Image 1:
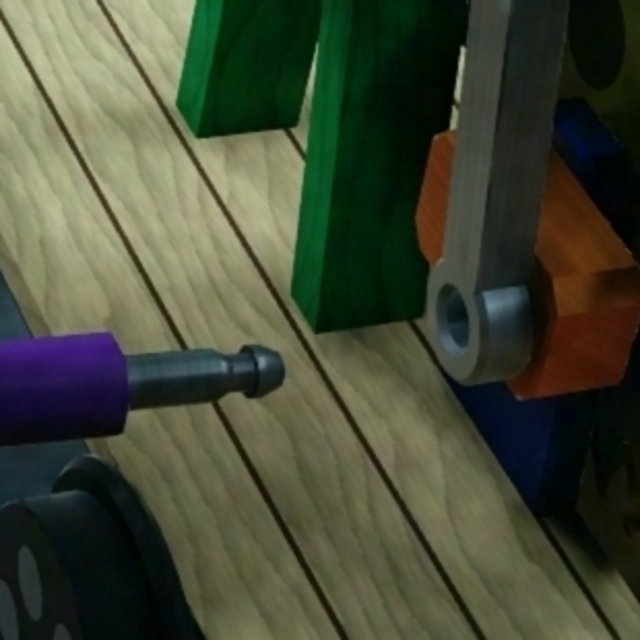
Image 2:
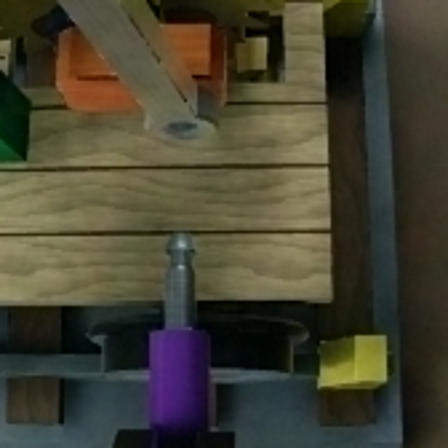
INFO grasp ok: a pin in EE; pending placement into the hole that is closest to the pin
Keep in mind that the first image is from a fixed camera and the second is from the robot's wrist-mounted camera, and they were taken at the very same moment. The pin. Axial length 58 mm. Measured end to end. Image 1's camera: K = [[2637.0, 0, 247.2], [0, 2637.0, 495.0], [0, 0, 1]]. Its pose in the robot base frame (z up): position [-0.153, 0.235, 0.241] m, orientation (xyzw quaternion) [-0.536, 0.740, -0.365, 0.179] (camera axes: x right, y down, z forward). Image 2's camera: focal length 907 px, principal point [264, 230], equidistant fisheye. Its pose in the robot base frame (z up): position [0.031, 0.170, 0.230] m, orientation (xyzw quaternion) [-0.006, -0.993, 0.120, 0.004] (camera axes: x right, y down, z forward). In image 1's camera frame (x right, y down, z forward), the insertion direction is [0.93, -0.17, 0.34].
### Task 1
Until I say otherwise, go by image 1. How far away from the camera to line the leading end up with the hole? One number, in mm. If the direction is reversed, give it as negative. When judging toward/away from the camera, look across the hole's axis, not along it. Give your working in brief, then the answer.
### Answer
Image 1: leading end at [277, 369], hole at [453, 320]
Image 2: leading end at [181, 235], hole at [181, 128]
Let g be the gap along the axis, d the offset away from image 1's camera, and s the offset downward in image 1
s ≈ 2.2 mm
In image 1 it looks 19.9 mm out along the axis: 0.91 g + 0.42 d = 19.9
In image 2 it looks 0.1 mm across the axis (right is positive): -0.67 d + 0.74 s = 0.1
Solving: g = 20.8 mm, d = 2.3 mm
=> -2.3
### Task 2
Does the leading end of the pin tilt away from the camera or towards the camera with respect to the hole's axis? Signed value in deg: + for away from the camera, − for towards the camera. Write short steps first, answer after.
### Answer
If it were straight, the pin would be seen about 69° from end-on
It's seen about 65° from end-on
Its rear end leans 69 - 65 = 4° towards the camera, so its leading end points away from the camera
=> +4
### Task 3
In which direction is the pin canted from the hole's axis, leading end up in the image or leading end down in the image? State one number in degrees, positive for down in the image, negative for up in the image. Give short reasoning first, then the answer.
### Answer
Leading end at [277, 369]
30 mm back along its center line: [20, 392]
If it were straight, that would be at [17, 412]
The difference has a component of 19.2 px up in the image
At about 9.45 px/mm, that's 19.2 / 9.45 = 2.0 mm
Its rear end leans asin(2.0 / 30) = 4° that way, so its leading end points down in the image
=> +4
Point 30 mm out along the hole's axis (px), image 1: [203, 361]
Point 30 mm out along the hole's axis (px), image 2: [180, 278]
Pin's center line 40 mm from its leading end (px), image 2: [179, 440]
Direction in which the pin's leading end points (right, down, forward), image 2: [-0.02, -0.95, 0.31]
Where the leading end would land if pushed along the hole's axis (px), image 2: [182, 133]
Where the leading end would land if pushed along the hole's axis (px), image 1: [447, 340]
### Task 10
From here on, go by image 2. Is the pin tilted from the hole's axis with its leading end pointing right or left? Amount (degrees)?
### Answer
0°
